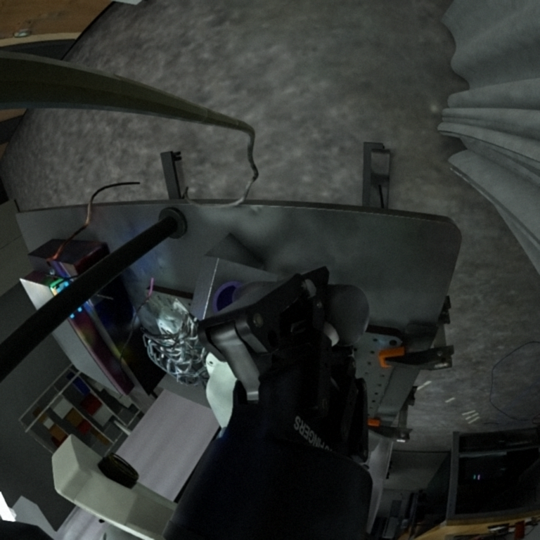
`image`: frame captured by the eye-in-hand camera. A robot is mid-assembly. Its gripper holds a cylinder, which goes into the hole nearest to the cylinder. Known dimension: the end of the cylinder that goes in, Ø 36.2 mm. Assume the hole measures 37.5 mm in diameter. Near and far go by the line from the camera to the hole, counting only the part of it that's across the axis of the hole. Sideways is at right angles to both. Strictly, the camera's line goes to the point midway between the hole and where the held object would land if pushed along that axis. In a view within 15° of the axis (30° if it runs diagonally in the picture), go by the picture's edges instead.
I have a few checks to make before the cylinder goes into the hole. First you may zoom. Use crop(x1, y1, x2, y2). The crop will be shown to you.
crop(190, 260, 290, 360)
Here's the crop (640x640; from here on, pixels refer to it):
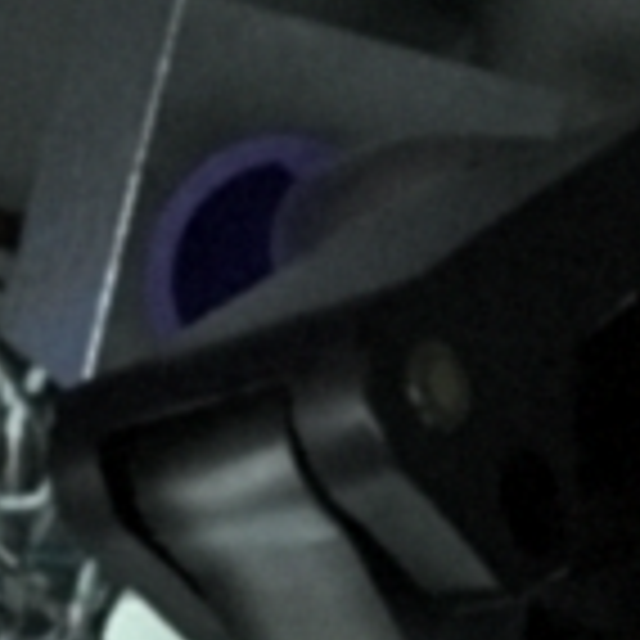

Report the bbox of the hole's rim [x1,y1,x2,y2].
[171, 162, 374, 381]

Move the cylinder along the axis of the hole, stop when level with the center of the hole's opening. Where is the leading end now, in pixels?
[328, 236]

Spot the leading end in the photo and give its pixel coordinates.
[334, 238]

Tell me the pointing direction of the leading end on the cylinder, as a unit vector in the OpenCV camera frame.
[-0.55, -0.01, 0.84]

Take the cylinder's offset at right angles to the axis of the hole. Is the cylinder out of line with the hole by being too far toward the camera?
No

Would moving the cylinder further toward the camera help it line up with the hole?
Yes

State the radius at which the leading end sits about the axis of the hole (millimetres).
11 mm
